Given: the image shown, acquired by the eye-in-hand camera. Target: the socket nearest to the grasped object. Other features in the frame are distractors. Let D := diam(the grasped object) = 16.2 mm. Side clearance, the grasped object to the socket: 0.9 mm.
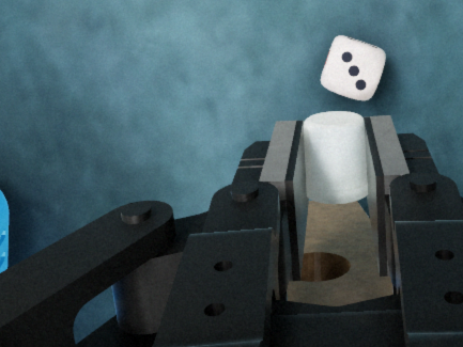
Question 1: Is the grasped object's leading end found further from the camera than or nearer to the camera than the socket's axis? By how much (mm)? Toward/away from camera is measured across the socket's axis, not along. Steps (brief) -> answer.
Leading end at [337, 191], socket at [316, 266]
Gap along the axis ≈ 22.3 mm
Pushed straight in, it lands at [339, 277]
Its miss has a component of 12.0 px nearer to the camera
Scale that way ≈ 1.69 px/mm
Offset = 12.0 / 1.69 = 7.1 mm
=> 7.1 mm nearer
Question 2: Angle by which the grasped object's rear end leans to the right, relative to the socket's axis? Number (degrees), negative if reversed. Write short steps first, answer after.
Leading end at [337, 191]
10 mm back along its center line: [335, 152]
If it were straight, that would be at [336, 151]
The difference has a component of 1.2 px to the left
At about 4.08 px/mm, that's 1.2 / 4.08 = 0.3 mm
Its rear end leans asin(0.3 / 10) = 2° that way, so its leading end points to the right
=> -2
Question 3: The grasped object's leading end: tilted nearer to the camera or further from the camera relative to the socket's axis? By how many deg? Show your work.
If it were straight, the grasped object would be seen about 73° from end-on
It's seen about 68° from end-on
Its rear end leans 73 - 68 = 5° nearer to the camera, so its leading end points further from the camera
=> 5° further
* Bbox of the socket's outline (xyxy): [281, 252, 350, 281]
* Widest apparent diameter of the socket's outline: 69 px
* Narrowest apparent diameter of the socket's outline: 29 px
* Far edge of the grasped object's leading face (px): [336, 179]
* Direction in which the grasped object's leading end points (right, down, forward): [0.05, 0.98, 0.18]
